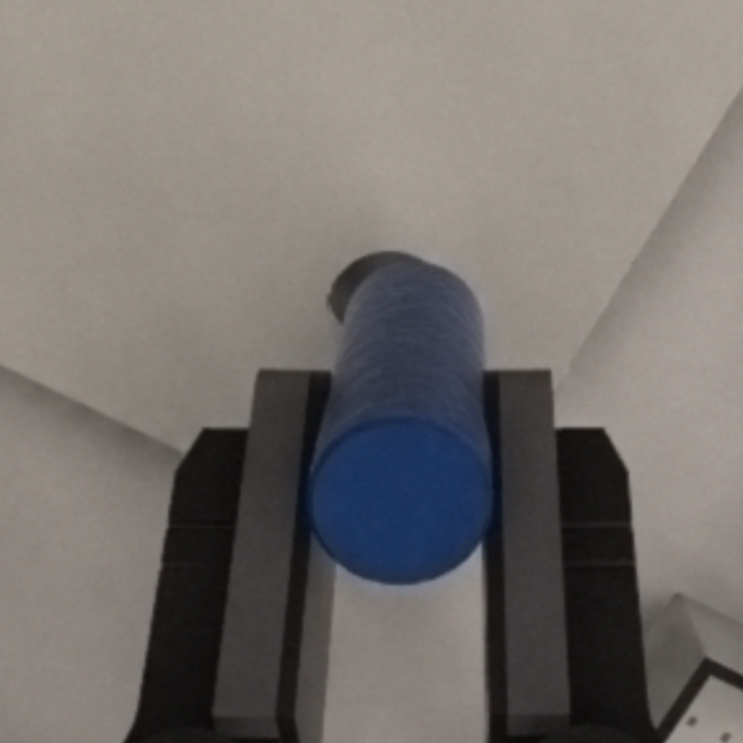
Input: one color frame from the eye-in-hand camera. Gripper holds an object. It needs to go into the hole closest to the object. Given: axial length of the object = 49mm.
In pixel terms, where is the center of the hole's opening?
(389, 313)
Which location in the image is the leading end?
(414, 326)
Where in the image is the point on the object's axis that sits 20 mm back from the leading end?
(409, 387)
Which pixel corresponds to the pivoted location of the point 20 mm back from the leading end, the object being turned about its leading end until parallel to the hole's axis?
(424, 385)
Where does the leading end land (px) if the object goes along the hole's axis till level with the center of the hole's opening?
(402, 258)
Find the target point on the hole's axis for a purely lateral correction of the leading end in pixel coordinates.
(398, 389)
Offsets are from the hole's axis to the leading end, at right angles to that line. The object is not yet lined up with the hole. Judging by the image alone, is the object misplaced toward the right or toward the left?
Toward the right
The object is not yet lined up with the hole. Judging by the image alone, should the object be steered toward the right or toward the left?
Toward the left
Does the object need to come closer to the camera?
No.
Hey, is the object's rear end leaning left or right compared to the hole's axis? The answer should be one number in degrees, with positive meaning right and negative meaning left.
-4
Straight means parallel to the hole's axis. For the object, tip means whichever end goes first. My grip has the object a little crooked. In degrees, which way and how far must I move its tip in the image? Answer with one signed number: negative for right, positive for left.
4°
